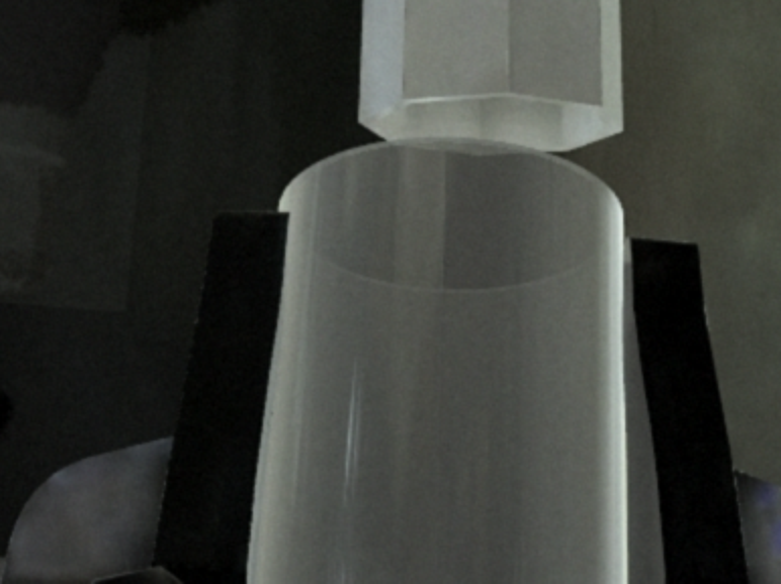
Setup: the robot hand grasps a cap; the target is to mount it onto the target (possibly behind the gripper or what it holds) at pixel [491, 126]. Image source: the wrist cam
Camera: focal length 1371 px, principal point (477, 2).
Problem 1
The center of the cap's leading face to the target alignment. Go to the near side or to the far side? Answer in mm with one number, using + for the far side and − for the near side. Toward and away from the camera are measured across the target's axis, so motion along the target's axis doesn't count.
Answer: +9.5
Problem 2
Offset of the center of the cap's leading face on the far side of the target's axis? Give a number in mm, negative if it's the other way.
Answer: -9.5
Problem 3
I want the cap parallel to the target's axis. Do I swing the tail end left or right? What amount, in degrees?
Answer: Right, 1°
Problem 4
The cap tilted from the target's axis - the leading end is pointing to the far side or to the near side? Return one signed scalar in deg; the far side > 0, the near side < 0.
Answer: +17
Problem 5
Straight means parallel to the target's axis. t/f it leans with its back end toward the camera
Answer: true
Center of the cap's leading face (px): (451, 222)
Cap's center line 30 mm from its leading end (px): (441, 519)
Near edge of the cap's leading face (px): (450, 136)
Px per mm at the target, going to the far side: 2.1
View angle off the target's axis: 76°
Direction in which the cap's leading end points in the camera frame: [0.02, -0.81, 0.58]
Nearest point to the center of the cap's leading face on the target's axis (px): (490, 238)
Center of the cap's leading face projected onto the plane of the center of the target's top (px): (452, 105)
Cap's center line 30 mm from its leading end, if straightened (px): (446, 530)
